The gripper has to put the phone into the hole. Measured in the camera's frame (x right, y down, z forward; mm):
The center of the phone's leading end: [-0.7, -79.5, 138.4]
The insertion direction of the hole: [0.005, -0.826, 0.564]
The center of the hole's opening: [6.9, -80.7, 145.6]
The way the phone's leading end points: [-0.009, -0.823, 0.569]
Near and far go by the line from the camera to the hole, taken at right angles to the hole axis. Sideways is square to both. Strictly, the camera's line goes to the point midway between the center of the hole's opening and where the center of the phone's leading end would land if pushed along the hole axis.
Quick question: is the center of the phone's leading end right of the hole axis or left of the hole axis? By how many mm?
Left, 7 mm
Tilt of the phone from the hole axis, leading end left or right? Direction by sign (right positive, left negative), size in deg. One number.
-0.8
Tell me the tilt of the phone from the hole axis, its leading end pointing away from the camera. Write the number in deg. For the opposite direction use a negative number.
0.3
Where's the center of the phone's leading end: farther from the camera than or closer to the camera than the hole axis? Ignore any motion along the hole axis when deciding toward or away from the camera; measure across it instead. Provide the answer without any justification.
Closer
